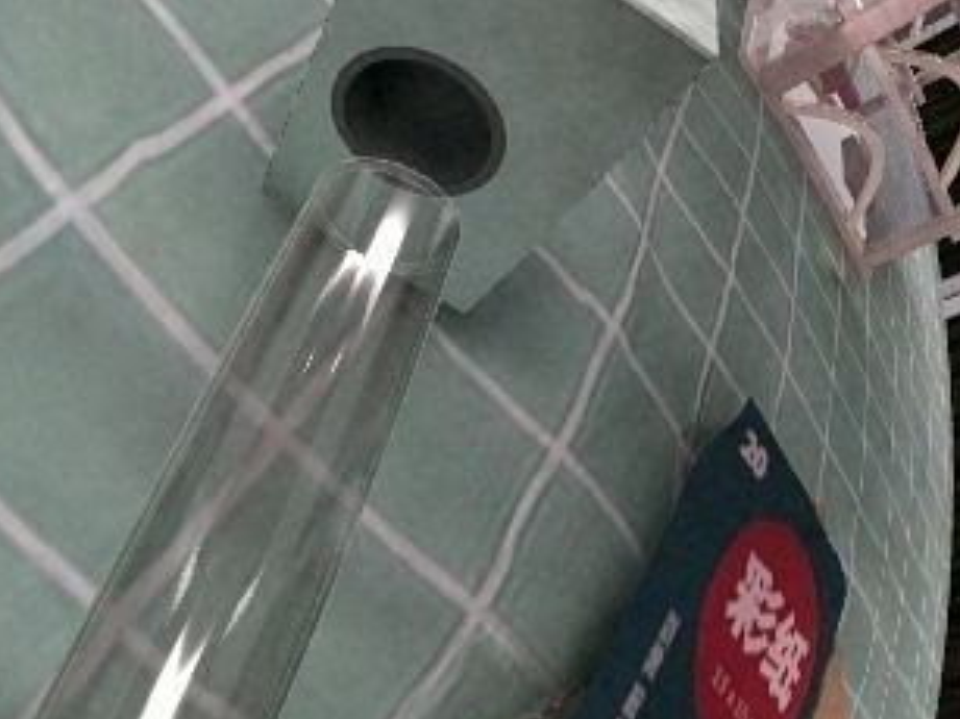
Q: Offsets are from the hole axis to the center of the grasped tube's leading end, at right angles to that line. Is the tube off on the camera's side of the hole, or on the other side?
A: the camera's side

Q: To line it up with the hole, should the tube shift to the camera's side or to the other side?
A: the other side

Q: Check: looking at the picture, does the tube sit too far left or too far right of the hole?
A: Too far right

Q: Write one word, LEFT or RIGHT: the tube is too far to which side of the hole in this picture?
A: RIGHT

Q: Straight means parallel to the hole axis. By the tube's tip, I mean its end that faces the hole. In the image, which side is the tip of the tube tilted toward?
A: Left

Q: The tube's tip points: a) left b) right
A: a
